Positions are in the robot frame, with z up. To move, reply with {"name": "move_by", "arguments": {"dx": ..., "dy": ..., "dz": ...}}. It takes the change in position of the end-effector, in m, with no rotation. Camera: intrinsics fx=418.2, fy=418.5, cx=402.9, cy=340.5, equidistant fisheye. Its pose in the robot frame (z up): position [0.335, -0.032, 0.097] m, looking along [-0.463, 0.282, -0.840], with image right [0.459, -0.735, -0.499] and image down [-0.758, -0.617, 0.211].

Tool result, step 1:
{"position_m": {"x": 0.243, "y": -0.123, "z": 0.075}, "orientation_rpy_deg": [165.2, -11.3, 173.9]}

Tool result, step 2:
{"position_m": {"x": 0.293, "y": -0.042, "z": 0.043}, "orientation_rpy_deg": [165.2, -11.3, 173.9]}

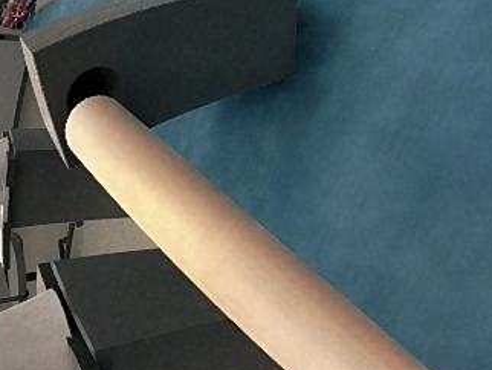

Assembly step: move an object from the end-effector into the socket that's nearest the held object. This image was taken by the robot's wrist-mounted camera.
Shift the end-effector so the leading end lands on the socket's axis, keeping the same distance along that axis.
{"name": "move_by", "arguments": {"dx": 0.004, "dy": 0.000, "dz": -0.003}}
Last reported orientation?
[165.2, -11.3, 173.9]
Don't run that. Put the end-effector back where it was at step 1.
{"name": "move_by", "arguments": {"dx": -0.050, "dy": -0.081, "dz": 0.032}}
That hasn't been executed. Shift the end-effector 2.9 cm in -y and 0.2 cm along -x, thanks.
{"name": "move_by", "arguments": {"dx": -0.002, "dy": -0.029, "dz": 0.000}}
